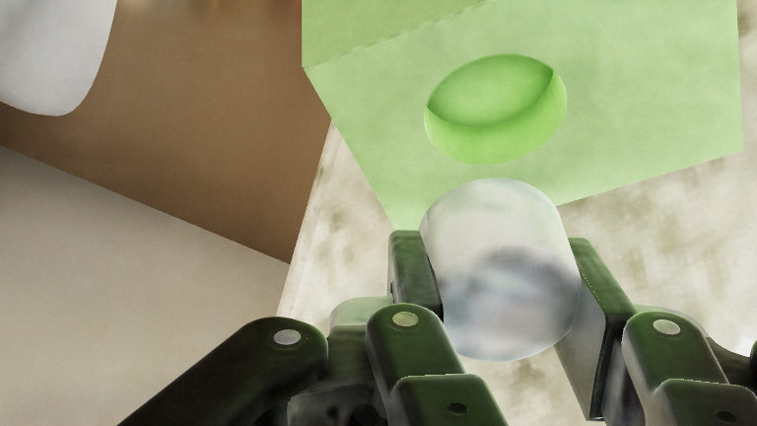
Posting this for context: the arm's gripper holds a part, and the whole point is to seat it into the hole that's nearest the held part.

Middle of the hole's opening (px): [495, 113]
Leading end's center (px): [489, 238]
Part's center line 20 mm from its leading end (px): [503, 302]
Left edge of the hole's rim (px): [425, 130]
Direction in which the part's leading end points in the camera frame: [-0.02, -0.59, 0.81]
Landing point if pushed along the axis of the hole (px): [469, 147]
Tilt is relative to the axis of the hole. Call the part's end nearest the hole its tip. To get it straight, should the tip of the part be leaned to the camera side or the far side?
Lean it 12° to the camera side.
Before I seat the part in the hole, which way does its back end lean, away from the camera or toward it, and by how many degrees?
Toward the camera, by 12 degrees.
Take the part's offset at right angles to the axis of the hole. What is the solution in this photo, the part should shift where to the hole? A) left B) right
B
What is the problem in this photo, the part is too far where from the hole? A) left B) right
A
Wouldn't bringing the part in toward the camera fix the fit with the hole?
Yes
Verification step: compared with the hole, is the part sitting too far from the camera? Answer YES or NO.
YES
